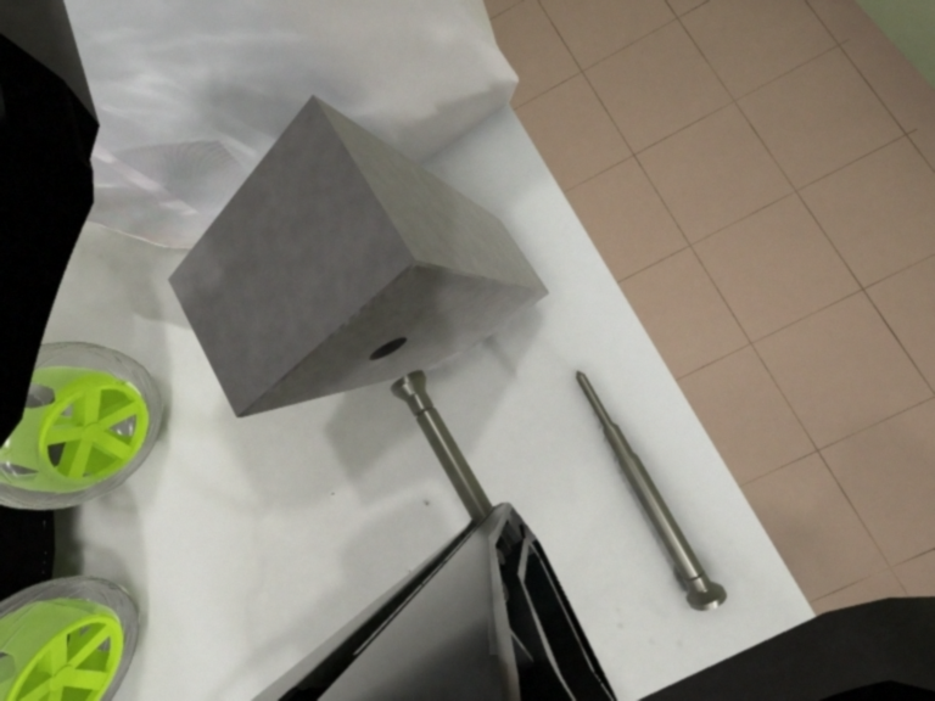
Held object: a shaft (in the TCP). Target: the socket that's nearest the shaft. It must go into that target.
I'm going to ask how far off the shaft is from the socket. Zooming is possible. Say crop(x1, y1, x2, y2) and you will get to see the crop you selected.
crop(310, 300, 550, 540)
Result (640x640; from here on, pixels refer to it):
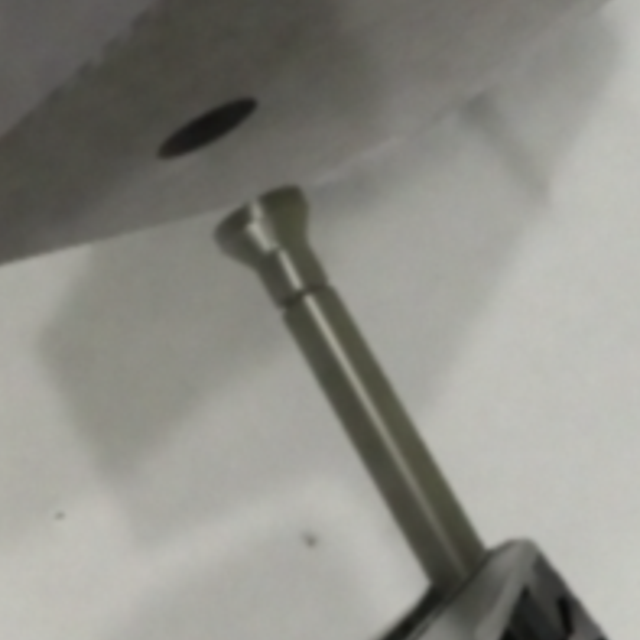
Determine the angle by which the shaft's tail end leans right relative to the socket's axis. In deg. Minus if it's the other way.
-0.5
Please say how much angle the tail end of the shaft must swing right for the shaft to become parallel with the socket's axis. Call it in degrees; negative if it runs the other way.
0.5
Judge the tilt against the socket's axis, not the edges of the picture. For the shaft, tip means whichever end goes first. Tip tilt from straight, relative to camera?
7.5° away from the camera.
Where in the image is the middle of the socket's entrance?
(207, 129)
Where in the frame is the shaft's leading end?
(255, 209)
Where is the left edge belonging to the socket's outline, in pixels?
(157, 157)
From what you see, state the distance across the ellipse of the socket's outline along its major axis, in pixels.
113 px
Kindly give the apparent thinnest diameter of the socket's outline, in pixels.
29 px
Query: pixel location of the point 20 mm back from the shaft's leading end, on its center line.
(353, 382)
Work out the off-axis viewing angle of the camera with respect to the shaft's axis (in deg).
72.6 degrees
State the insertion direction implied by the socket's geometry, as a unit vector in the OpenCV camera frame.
[-0.52, -0.84, 0.15]
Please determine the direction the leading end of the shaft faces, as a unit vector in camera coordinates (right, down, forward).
[-0.52, -0.81, 0.28]
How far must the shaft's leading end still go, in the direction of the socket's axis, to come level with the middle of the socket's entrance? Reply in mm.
10 mm
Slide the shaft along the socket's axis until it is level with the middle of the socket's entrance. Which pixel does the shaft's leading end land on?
(208, 129)
